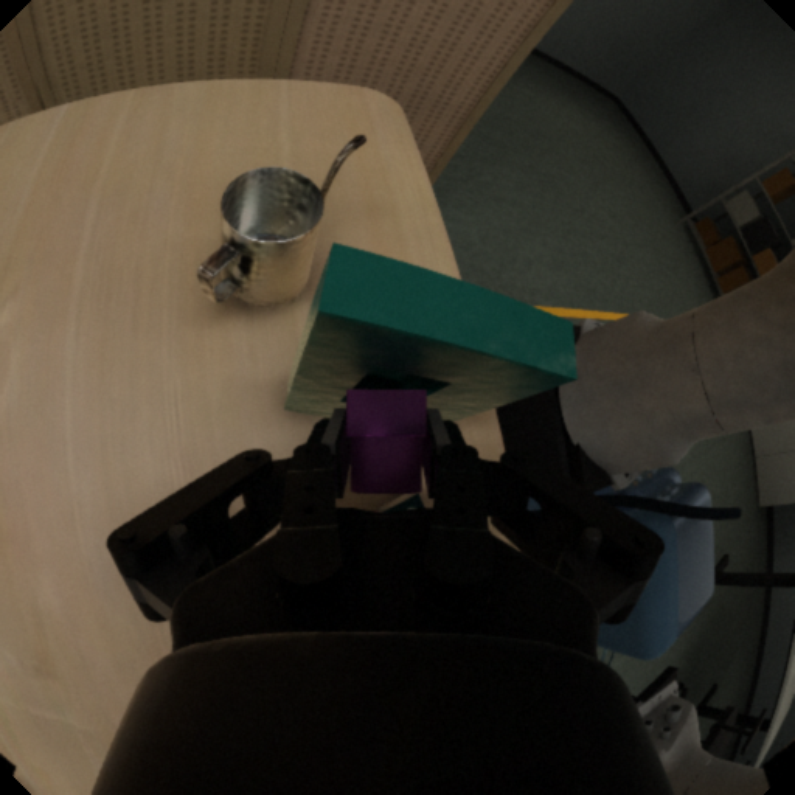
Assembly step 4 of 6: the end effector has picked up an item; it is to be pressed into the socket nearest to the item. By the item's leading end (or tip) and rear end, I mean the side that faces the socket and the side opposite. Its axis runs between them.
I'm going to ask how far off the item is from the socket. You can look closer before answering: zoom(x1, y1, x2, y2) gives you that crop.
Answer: zoom(230, 260, 490, 520)
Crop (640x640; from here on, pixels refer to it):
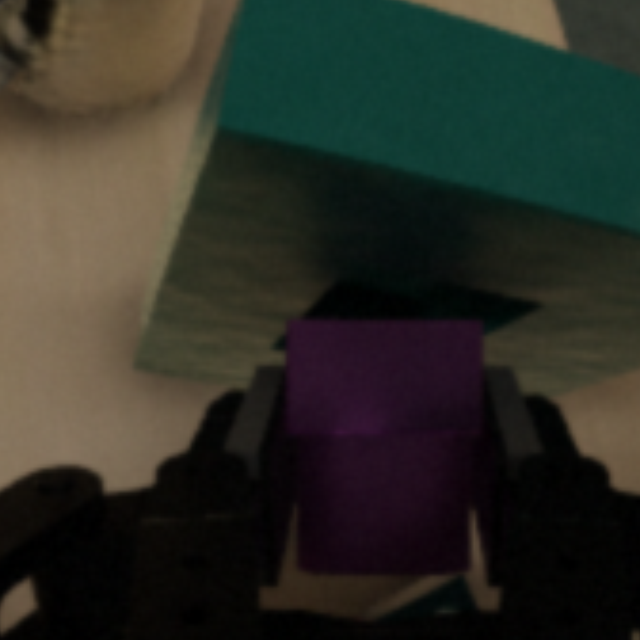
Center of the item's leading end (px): (384, 351)
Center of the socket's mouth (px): (388, 329)
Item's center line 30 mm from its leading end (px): (384, 512)
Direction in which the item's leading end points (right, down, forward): [0.00, -0.99, 0.17]
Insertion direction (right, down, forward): [0.09, -0.96, 0.26]
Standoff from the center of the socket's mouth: 7.7 mm
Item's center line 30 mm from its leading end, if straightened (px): (368, 510)
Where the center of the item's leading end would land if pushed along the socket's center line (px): (388, 312)
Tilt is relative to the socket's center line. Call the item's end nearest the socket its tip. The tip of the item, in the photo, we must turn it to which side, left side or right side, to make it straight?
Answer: right
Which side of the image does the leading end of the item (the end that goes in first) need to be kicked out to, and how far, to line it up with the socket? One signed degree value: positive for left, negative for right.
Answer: -6°
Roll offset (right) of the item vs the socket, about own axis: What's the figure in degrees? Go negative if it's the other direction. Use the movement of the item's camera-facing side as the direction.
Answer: -19
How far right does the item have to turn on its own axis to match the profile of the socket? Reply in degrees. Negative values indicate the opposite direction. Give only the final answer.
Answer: +19
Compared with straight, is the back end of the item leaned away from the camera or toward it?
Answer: Away from the camera
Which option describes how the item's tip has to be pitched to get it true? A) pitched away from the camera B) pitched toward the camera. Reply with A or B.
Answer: A
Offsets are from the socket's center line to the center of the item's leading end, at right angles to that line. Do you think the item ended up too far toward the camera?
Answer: Yes
